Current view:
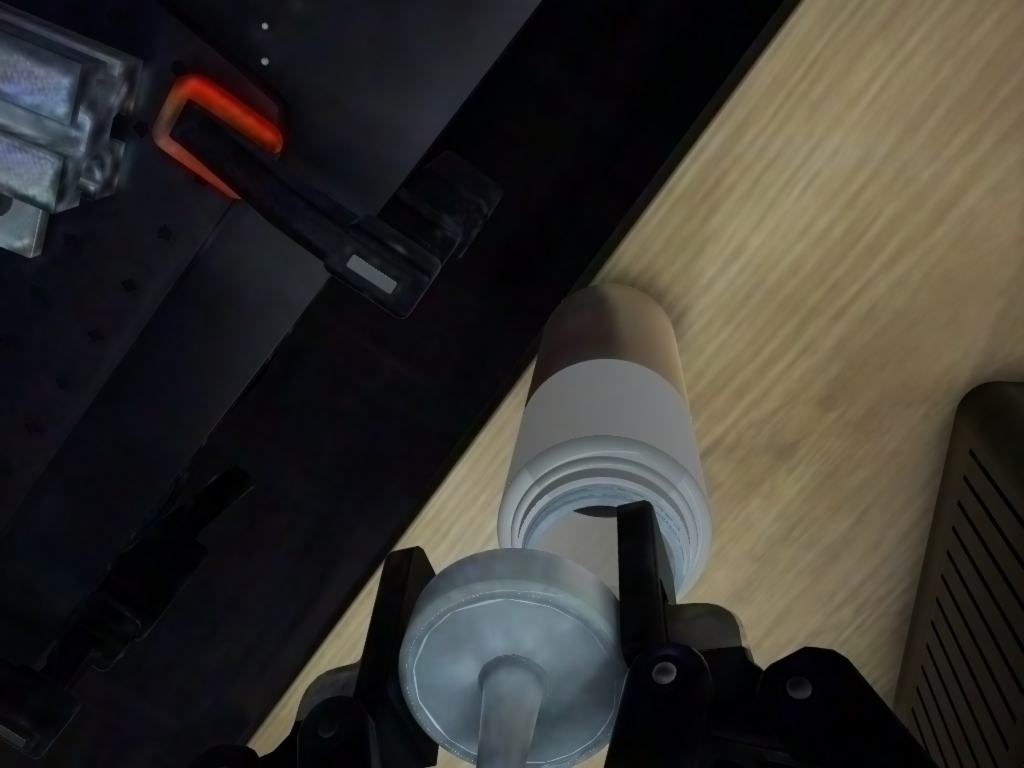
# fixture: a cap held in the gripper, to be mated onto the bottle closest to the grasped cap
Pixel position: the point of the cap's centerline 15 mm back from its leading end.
[510, 702]

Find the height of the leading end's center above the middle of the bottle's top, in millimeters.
34

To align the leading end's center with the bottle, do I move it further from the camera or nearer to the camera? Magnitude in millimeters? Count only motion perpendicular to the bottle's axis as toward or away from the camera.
4 mm further

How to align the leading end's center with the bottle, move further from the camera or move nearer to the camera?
Further

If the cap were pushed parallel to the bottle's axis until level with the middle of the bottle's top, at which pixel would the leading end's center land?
[536, 544]

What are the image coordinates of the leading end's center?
[520, 644]

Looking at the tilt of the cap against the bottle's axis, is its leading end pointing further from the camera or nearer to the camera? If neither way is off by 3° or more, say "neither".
neither

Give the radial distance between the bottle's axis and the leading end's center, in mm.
15
